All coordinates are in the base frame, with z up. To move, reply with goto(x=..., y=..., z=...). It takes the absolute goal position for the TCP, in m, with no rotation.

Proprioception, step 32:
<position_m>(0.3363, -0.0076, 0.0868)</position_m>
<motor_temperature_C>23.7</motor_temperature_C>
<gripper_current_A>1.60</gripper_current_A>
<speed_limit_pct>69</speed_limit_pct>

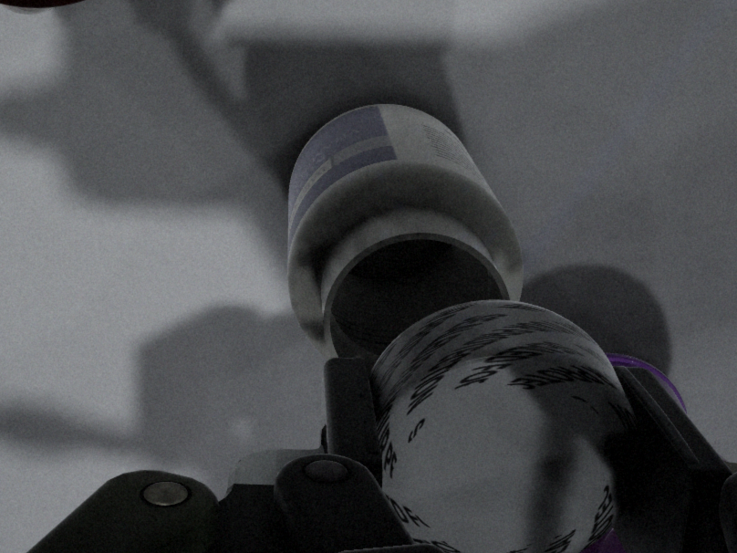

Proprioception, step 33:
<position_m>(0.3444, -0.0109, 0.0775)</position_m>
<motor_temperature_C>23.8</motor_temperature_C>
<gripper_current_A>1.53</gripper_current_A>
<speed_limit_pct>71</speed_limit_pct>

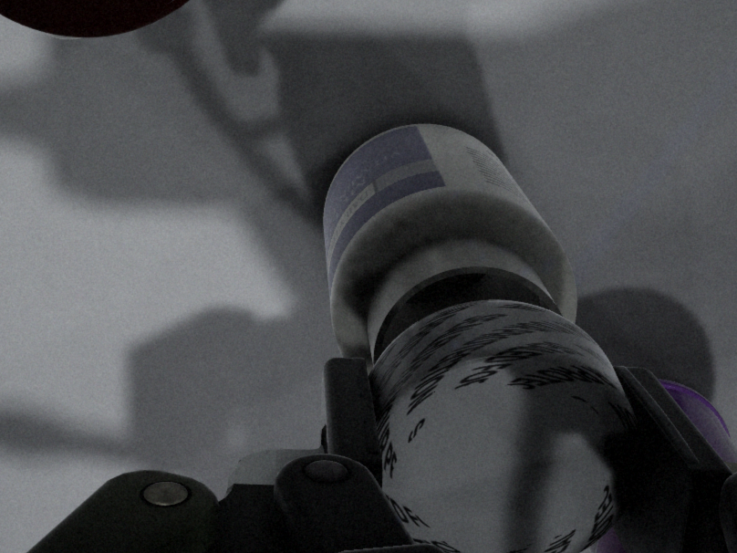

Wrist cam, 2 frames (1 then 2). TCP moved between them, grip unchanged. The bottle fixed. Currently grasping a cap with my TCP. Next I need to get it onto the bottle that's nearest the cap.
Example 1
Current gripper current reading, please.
1.53 A
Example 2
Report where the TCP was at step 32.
(0.3363, -0.0076, 0.0868)
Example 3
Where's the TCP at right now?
(0.3444, -0.0109, 0.0775)
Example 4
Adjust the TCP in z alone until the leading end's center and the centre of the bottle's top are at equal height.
goto(x=0.3444, y=-0.0109, z=0.0605)
